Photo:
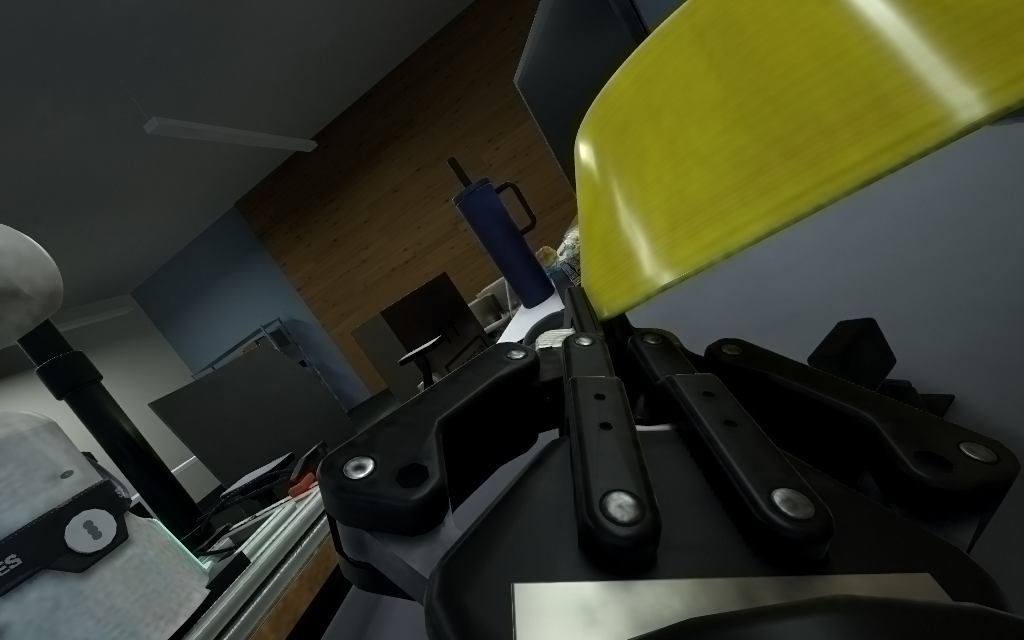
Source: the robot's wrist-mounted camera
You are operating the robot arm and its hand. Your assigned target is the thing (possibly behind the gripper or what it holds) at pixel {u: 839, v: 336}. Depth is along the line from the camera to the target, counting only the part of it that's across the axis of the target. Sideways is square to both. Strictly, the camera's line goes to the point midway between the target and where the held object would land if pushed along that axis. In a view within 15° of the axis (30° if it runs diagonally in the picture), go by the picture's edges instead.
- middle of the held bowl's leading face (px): (816, 213)
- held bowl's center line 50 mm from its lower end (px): (743, 89)
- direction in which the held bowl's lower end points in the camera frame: [0.46, 0.89, -0.09]
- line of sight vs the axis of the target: 64°
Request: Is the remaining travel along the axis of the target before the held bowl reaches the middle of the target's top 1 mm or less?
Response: no
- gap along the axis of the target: 54.3 mm
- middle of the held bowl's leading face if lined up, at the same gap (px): (775, 220)
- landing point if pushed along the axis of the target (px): (885, 343)
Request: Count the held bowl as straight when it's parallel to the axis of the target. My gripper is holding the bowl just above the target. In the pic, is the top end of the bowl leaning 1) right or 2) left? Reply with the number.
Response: 2
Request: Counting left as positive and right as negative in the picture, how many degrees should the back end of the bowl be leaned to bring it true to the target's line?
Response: -2°
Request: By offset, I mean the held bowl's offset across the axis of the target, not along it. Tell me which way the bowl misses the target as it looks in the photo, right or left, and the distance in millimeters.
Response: Right, 12.2 millimeters
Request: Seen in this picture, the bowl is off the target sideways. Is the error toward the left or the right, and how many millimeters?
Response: Toward the right, 12.2 mm
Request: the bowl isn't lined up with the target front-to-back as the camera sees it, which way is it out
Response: forward, toward the camera
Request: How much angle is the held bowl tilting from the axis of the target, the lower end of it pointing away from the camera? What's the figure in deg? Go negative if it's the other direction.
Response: -15
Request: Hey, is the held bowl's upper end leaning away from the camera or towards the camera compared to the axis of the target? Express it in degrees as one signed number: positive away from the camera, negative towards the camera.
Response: 15
